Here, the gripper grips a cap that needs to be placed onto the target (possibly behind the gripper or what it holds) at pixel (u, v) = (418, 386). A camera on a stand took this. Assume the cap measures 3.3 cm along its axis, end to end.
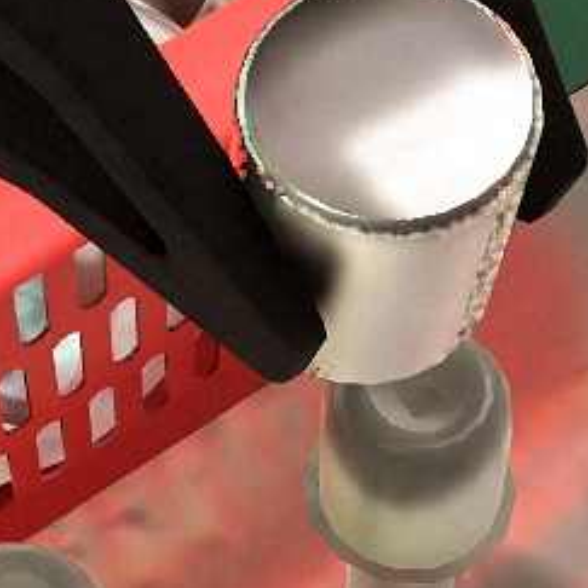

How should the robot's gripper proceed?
Tilt the cap's top 4.4° left and 5.2° away from the camera, pivoting on its bottom. Move the cap 7 mm right and 5 mm away from the camera. Then slide it straight on.
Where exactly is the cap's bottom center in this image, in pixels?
x=356, y=261
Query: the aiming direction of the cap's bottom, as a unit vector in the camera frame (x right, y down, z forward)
[0.12, 0.43, 0.89]
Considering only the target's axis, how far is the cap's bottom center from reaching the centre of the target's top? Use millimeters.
35 mm
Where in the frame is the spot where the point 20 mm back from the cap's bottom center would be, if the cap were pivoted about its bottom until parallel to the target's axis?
x=358, y=146
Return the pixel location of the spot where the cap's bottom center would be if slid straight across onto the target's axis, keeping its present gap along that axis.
x=429, y=217
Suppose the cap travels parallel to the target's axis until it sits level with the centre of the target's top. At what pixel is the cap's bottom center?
x=353, y=426
